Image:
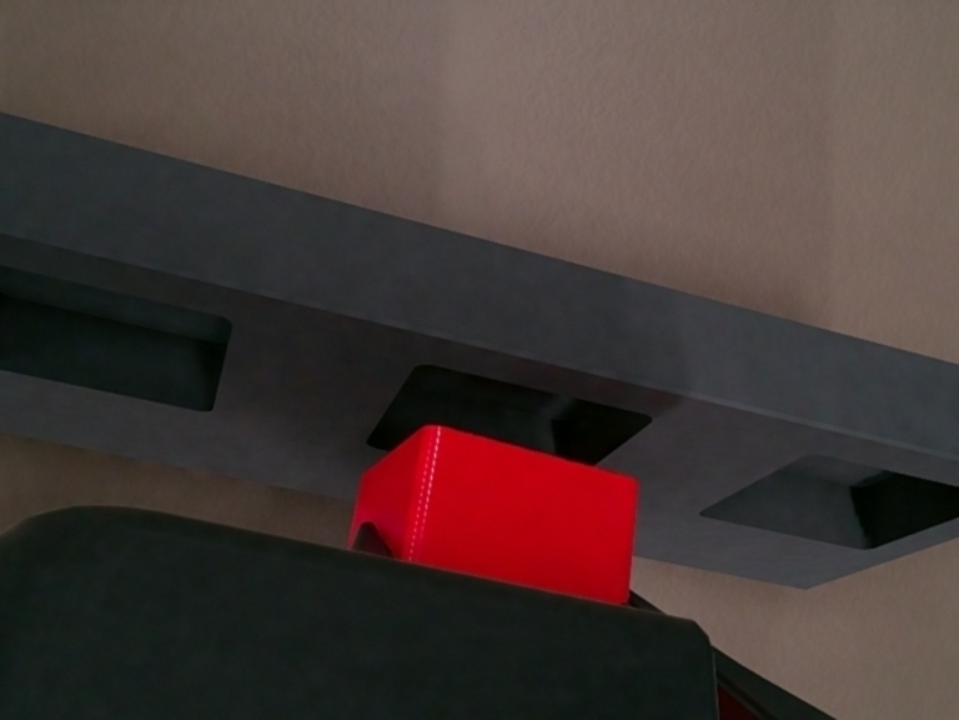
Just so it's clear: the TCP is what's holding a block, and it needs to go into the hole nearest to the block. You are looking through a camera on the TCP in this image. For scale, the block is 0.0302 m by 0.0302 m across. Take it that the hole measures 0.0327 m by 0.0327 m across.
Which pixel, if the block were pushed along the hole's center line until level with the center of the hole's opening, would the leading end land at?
(497, 432)
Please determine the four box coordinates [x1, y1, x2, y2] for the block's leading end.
[359, 421, 644, 521]
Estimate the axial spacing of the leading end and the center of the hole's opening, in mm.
6.8 mm
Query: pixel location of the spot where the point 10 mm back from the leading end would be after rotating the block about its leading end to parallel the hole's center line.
(485, 548)
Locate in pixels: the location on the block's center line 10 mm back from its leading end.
(483, 548)
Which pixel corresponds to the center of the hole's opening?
(500, 432)
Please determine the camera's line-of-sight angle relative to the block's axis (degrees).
73 degrees
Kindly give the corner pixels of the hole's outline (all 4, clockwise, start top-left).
(418, 361), (658, 417), (564, 487), (363, 445)
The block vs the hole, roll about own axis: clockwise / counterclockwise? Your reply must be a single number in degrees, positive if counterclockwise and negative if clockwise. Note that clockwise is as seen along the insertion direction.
-5
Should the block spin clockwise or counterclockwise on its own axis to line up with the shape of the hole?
counterclockwise
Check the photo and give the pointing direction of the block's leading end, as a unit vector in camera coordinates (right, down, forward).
[0.14, -0.91, 0.39]
